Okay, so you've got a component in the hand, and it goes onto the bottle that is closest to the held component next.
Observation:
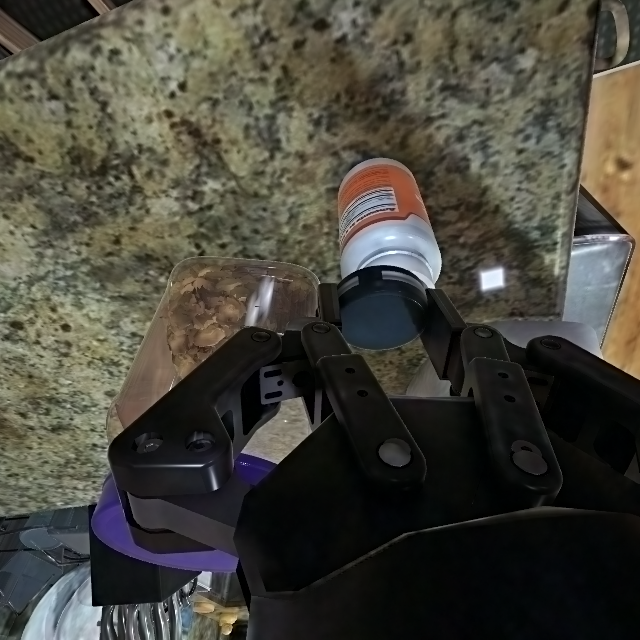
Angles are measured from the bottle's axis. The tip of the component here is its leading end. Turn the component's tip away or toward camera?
away
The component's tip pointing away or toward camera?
toward
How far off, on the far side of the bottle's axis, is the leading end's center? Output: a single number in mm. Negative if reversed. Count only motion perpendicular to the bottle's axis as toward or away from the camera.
-13.8
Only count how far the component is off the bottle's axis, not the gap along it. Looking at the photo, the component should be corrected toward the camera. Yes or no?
No
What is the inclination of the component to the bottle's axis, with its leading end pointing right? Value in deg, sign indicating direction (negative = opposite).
1
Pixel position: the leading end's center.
[378, 298]
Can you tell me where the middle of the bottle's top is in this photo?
[396, 300]
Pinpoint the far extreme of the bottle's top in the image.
[400, 328]
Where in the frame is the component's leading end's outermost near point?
[371, 265]
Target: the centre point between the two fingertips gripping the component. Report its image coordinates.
[377, 305]
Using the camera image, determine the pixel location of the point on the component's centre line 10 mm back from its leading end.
[380, 316]
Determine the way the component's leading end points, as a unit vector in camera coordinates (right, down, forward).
[0.00, -0.77, 0.64]
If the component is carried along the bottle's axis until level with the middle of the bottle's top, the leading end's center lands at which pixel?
[375, 280]
